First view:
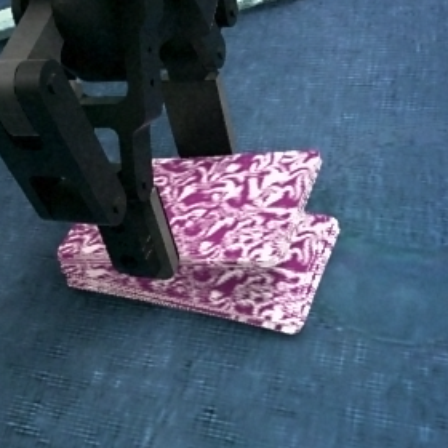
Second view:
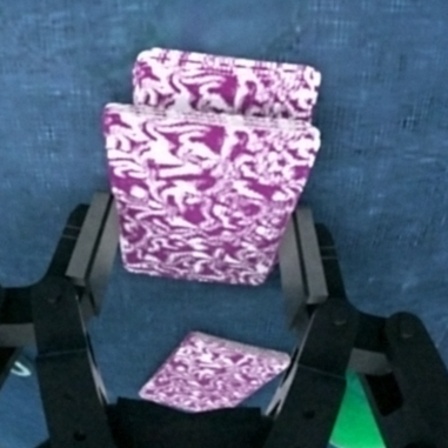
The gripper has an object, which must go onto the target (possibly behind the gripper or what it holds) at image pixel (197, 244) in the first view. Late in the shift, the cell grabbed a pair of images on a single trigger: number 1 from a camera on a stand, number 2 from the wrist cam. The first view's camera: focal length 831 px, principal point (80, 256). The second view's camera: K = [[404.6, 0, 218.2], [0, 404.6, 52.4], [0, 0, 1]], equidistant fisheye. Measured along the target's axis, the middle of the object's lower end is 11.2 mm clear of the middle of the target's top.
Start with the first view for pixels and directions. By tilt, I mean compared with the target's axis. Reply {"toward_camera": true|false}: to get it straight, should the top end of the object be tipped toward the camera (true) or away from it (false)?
{"toward_camera": true}

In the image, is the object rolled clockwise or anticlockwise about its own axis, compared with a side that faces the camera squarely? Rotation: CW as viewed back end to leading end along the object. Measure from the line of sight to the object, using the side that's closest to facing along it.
clockwise

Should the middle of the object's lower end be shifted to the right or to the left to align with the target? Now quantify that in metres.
right, 0.0021 m

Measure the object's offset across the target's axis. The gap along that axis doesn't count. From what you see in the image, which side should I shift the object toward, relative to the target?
The right

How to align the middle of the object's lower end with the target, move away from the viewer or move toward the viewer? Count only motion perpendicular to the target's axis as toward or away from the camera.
toward

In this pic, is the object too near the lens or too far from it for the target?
Too far

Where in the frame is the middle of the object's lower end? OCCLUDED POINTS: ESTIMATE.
(188, 213)

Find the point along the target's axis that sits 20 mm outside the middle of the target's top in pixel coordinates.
(193, 204)

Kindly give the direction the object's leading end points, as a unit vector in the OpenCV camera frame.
[0.38, 0.73, 0.56]

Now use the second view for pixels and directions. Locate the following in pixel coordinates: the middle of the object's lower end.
(201, 210)

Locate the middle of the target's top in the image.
(216, 183)

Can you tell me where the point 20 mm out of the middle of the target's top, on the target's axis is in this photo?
(213, 218)

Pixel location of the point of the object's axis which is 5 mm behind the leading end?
(200, 222)

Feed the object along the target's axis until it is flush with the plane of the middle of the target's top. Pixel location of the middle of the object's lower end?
(203, 191)

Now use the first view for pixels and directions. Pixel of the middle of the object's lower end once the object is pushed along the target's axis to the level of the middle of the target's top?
(190, 235)

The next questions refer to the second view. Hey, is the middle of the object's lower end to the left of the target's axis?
yes

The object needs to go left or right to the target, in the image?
Right
